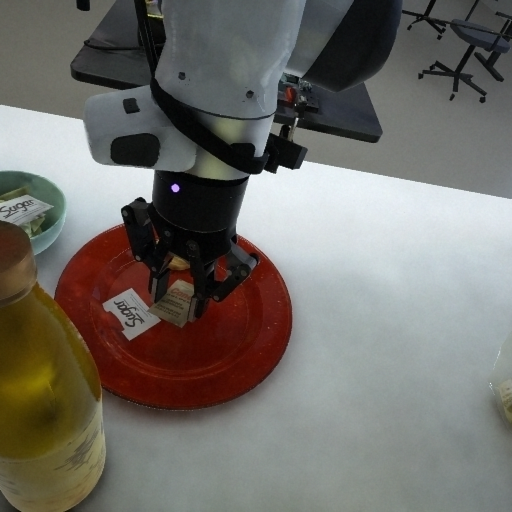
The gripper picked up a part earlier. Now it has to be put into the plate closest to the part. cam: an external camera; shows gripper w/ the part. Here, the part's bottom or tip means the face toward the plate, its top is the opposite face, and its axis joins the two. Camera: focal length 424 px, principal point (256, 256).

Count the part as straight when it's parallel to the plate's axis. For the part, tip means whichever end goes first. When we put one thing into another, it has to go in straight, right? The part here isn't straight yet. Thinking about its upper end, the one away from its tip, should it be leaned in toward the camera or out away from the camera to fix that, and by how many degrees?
In toward the camera, 8 degrees.
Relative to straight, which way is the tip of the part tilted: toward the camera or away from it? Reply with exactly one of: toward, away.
toward
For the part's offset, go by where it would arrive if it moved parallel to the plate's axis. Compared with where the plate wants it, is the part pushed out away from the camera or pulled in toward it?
Pulled in
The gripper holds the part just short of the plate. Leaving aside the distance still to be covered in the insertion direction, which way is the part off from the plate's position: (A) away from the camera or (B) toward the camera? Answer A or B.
B
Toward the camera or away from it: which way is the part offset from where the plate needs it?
Toward
